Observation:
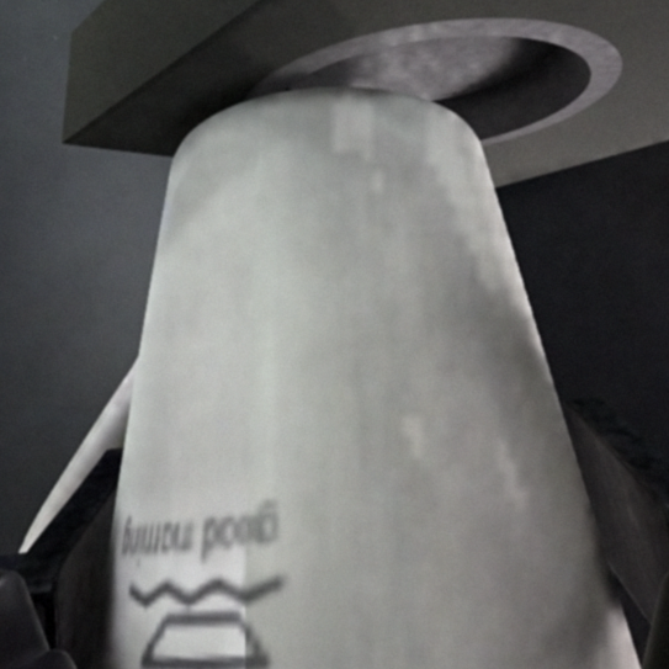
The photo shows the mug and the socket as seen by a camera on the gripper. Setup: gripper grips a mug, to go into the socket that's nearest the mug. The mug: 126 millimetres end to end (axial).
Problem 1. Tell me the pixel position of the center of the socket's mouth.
(428, 107)

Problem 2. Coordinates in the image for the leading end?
(329, 164)

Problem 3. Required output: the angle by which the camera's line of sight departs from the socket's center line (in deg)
71

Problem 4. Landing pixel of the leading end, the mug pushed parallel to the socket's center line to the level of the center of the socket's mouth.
(326, 127)

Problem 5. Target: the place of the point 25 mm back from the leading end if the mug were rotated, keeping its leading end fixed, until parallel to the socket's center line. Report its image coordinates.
(340, 275)

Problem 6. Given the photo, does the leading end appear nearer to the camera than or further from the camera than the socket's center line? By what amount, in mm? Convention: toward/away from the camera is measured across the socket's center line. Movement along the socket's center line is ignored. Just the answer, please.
5 mm further

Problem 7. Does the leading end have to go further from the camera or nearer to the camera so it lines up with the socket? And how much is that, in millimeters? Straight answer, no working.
5 mm nearer

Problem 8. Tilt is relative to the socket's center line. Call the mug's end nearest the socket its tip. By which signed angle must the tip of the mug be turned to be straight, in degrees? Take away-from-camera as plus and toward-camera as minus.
-11°
